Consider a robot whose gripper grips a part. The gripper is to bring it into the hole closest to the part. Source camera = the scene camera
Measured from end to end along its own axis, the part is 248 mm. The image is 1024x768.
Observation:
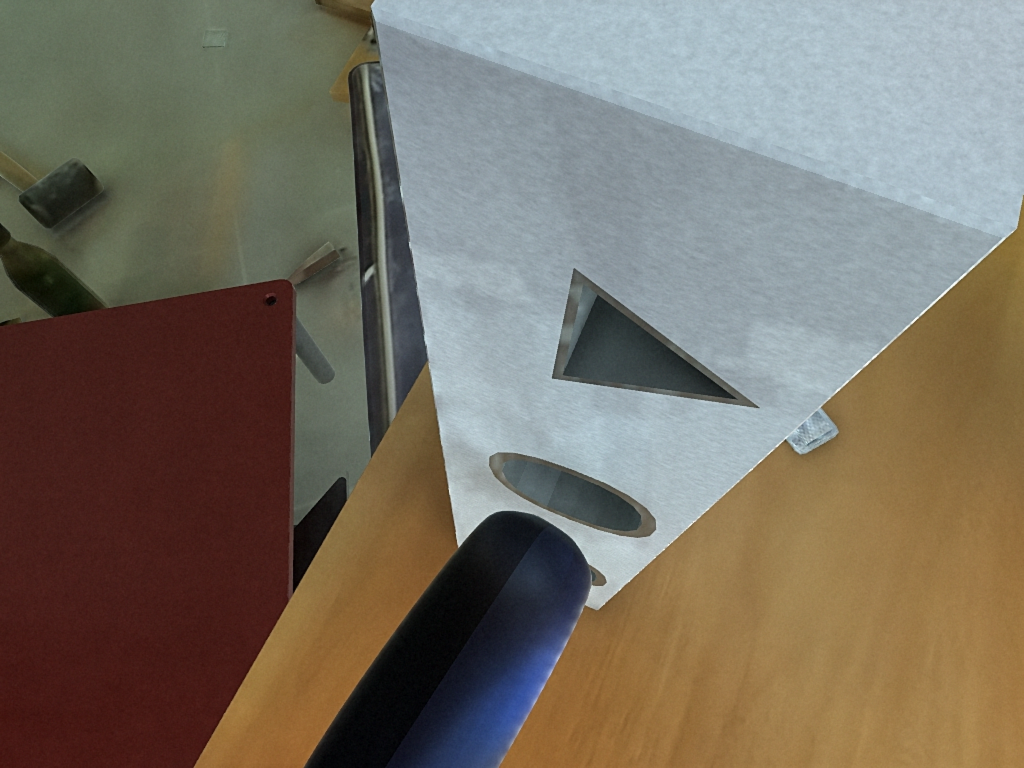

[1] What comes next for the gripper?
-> Swing the part's back end 10 degrees right, pivoting on its leading end. Move the part 5 mm farther from the camera. Then push it straight in.
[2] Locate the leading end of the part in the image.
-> [552, 529]
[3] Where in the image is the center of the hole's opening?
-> [570, 496]
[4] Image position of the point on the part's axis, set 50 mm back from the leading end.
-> [419, 741]
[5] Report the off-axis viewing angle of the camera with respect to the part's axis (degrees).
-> 79 degrees
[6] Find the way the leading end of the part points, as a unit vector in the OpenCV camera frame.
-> [0.54, -0.78, 0.31]
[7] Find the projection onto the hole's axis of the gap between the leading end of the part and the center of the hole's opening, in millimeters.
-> 10 mm
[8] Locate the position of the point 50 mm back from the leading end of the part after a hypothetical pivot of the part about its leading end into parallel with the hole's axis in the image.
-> [457, 764]
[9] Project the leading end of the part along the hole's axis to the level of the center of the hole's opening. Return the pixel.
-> [568, 489]
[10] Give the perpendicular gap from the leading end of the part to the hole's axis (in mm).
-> 5 mm
